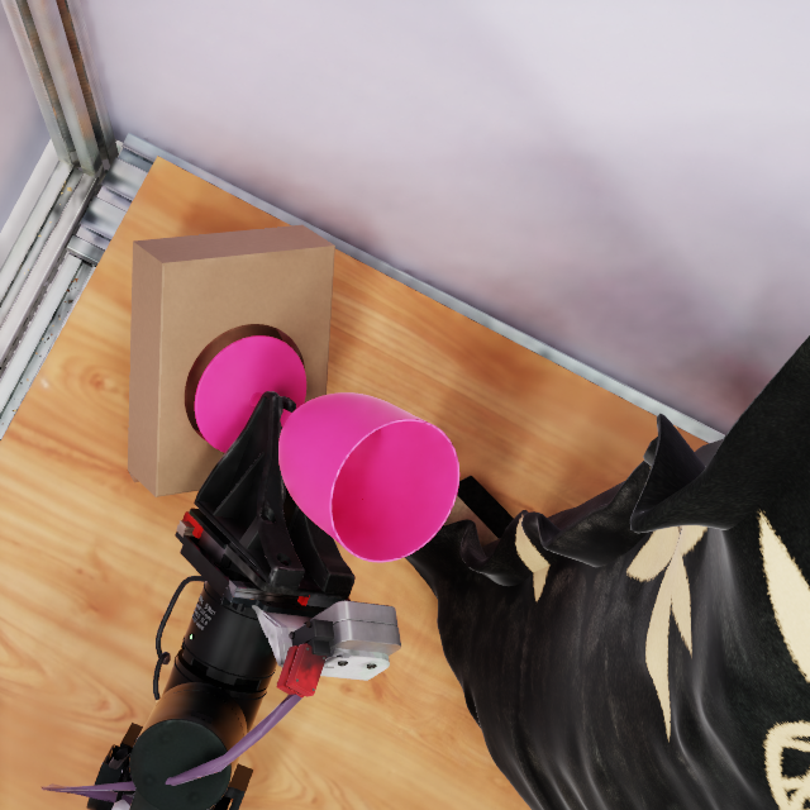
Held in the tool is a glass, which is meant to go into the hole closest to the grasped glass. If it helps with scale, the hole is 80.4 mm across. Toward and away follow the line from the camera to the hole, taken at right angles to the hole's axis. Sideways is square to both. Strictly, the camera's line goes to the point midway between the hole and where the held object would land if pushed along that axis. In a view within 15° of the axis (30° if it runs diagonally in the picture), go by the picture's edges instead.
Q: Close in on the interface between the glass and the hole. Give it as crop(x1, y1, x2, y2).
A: crop(50, 220, 410, 580)
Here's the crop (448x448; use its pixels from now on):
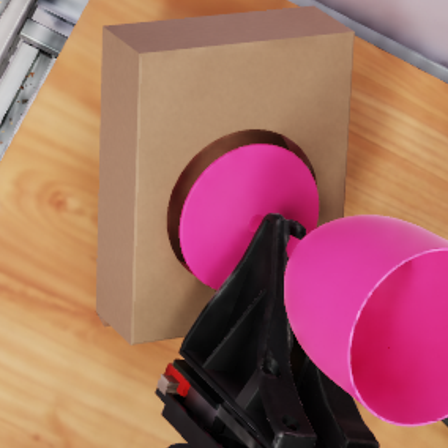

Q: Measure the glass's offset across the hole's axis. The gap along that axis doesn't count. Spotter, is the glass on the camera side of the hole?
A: No

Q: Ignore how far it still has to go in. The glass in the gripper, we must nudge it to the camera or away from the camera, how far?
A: To the camera, 3.3 mm.

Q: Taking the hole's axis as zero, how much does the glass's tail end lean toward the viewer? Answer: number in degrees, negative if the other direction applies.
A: -1

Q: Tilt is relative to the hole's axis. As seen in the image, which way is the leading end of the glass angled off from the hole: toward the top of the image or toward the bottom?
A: bottom

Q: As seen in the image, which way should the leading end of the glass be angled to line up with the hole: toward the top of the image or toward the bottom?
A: top
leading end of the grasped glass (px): (248, 218)
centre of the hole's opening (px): (243, 208)
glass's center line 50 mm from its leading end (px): (299, 251)
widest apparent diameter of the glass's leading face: 158 px
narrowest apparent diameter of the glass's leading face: 129 px
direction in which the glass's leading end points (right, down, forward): [-0.53, -0.31, 0.79]
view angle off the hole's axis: 33 degrees
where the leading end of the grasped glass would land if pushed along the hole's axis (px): (244, 215)
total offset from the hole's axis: 3.9 mm
